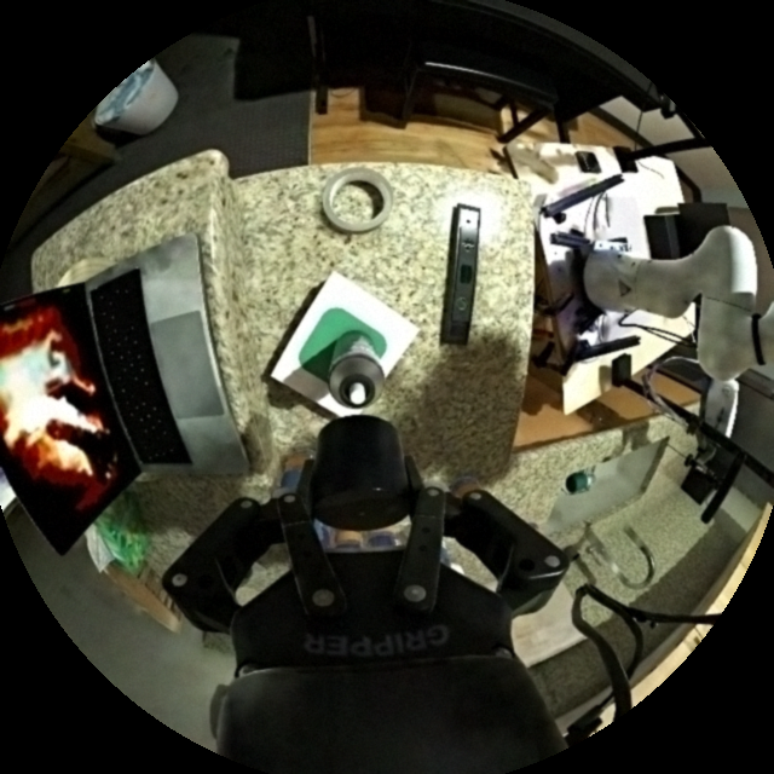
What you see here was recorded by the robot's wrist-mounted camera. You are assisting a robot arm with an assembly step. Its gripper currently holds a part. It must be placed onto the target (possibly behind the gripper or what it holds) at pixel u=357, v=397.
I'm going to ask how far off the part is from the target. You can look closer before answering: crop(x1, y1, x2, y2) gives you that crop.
crop(300, 380, 460, 540)
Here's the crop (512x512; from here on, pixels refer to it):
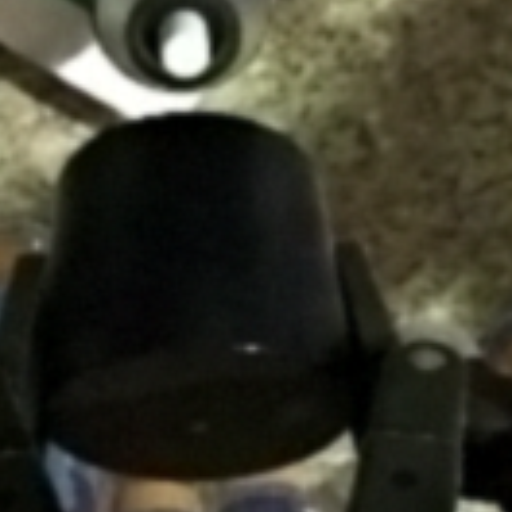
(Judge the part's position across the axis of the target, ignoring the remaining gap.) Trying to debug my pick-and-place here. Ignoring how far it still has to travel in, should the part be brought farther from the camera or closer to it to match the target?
Closer
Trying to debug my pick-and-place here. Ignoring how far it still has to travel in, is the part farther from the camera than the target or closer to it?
Farther
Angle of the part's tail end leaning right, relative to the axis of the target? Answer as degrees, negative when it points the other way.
-1
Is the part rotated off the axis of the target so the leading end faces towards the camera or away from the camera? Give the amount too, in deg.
Towards, 17 deg
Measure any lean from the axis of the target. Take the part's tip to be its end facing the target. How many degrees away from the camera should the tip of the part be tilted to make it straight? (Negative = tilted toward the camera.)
17°
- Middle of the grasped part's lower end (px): (188, 204)
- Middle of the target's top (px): (184, 57)
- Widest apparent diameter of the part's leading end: 268 px
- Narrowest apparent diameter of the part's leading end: 170 px
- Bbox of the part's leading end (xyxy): [54, 109, 322, 280]
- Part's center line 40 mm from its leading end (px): (196, 389)
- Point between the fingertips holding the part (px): (192, 287)
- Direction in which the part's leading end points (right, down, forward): [-0.09, -0.63, 0.77]
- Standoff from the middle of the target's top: 52.8 mm
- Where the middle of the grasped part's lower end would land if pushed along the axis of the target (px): (182, 86)
